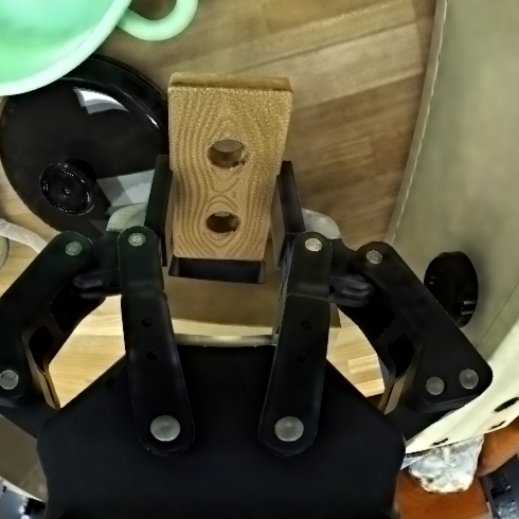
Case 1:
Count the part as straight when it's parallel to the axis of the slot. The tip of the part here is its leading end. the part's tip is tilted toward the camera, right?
no
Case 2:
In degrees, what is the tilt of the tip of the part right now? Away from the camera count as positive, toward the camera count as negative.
+10°
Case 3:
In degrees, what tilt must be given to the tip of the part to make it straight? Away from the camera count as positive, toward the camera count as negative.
-10°
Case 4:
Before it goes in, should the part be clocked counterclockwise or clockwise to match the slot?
clockwise
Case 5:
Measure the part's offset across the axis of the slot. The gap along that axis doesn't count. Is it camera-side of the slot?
Yes.
